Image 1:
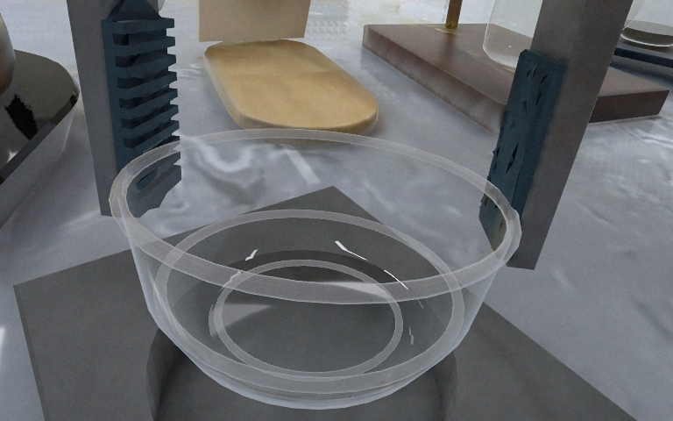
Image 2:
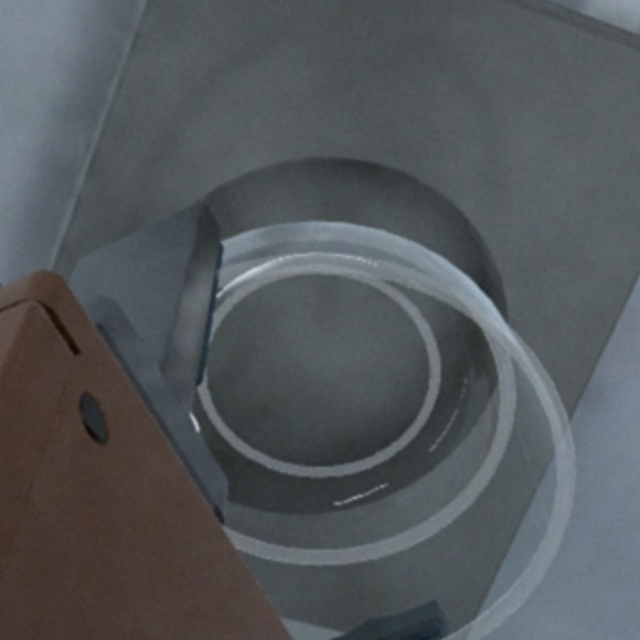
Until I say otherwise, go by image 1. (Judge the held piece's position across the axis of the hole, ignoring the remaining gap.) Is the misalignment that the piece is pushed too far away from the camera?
Yes
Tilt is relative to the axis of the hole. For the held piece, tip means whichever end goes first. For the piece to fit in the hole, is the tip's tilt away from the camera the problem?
No
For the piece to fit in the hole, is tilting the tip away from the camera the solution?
Yes
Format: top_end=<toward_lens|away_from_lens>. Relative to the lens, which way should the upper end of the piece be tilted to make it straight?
top_end=toward_lens
